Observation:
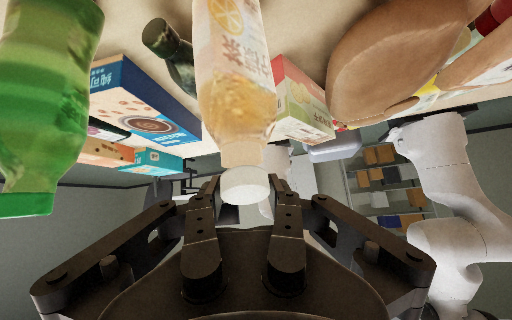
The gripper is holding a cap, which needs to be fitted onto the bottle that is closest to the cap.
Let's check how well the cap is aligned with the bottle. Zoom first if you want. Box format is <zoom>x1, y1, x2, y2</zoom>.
<zoom>190, 130, 290, 230</zoom>
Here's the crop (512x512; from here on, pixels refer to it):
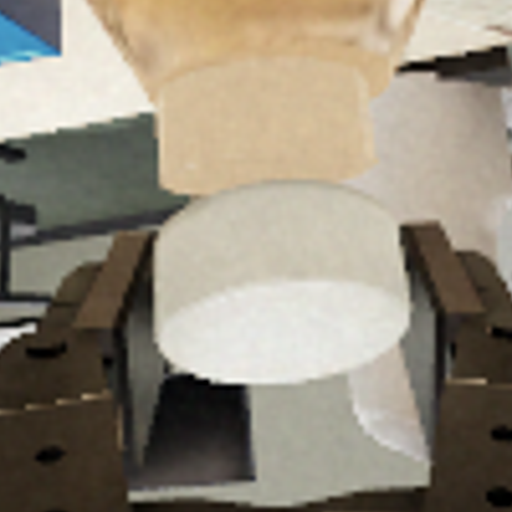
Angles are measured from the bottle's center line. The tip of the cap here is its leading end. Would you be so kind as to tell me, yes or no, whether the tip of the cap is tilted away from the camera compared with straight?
Yes
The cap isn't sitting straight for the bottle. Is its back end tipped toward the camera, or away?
Toward
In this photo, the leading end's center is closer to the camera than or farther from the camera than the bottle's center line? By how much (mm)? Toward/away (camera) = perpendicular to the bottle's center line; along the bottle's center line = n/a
Hard to tell from this view: probably between 1.0 mm closer and 15.0 mm farther. A closer look or another angle would help.
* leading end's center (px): (277, 241)
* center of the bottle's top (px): (269, 176)
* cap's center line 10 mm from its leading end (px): (282, 298)
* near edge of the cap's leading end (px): (271, 177)
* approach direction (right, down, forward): [-0.10, -0.97, 0.23]
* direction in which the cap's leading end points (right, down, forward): [-0.12, -0.83, 0.55]
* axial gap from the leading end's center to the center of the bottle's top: 9.0 mm
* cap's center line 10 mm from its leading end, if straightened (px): (282, 303)
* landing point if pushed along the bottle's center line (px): (272, 187)
